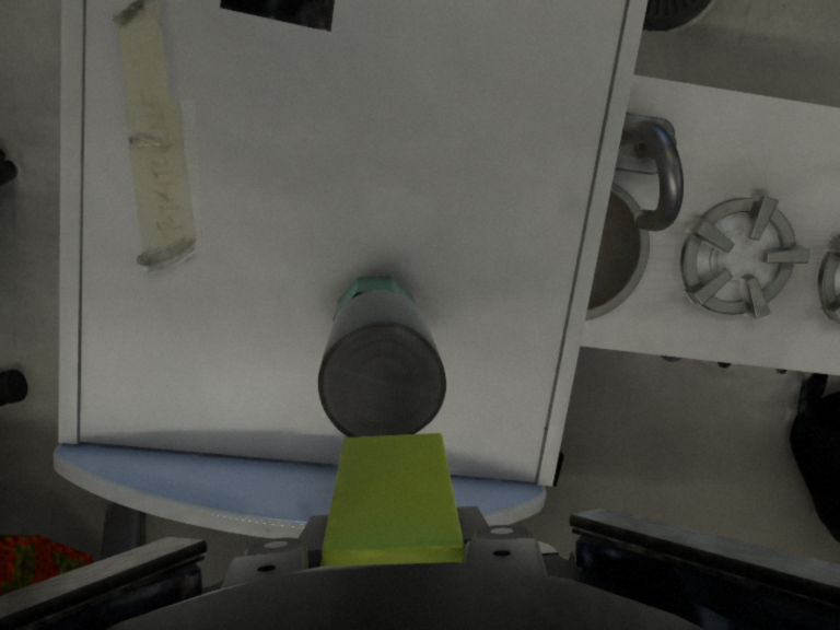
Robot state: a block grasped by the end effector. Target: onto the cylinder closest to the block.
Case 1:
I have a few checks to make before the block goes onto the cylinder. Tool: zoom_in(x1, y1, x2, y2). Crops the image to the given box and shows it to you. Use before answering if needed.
zoom_in(130, 170, 590, 630)
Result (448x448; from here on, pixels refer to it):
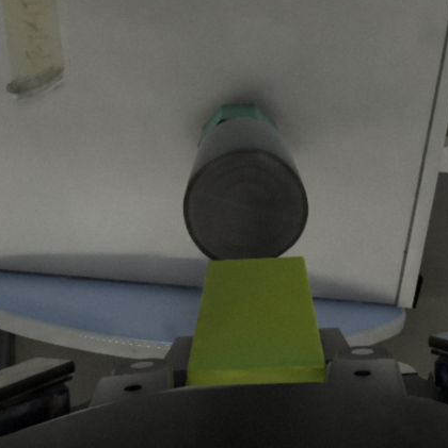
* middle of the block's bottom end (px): x=258, y=302
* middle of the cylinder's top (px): x=245, y=209
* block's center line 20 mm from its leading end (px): x=258, y=335
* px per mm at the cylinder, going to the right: 2.9
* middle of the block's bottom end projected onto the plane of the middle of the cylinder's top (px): x=255, y=263
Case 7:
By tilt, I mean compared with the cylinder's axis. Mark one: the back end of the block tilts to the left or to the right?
left
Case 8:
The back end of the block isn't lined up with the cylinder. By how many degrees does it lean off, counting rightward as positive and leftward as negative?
-2°
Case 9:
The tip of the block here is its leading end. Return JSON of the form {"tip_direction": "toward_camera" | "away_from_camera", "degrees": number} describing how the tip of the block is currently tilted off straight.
{"tip_direction": "away_from_camera", "degrees": 2}
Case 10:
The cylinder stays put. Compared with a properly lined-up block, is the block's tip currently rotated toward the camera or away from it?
The tip is rotated 2° away from the camera.
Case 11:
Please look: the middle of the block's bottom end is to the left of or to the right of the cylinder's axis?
right
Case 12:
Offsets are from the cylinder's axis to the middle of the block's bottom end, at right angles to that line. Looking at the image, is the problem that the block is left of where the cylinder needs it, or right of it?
It's right of it.
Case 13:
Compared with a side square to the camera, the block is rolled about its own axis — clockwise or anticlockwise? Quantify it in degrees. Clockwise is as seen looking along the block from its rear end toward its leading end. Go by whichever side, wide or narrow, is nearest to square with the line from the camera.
anticlockwise, 2°
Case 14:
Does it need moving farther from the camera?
No.
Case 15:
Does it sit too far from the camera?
Yes.
